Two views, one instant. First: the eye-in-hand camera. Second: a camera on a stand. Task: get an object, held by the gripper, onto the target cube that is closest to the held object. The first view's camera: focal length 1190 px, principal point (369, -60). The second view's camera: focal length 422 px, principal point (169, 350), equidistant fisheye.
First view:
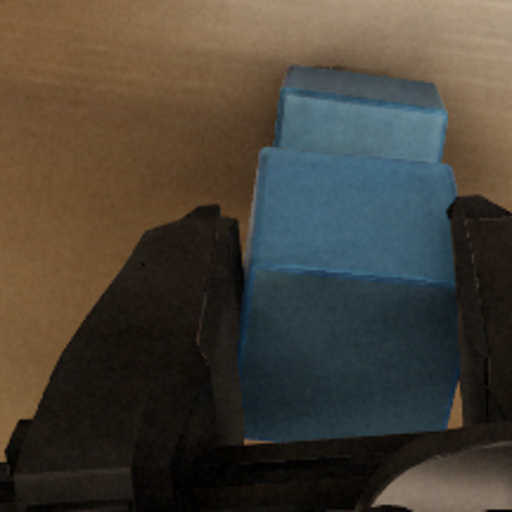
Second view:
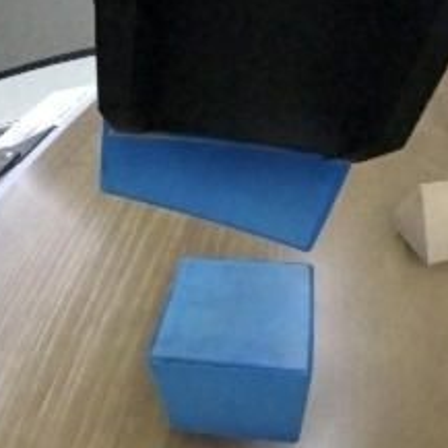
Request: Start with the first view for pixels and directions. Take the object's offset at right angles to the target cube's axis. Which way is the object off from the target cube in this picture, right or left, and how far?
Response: Left, 2 mm
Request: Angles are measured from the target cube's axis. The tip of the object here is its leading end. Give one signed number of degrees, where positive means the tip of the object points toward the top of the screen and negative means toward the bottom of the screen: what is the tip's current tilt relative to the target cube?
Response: 19
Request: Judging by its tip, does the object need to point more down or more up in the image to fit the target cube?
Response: down
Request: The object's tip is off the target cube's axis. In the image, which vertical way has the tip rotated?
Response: Up
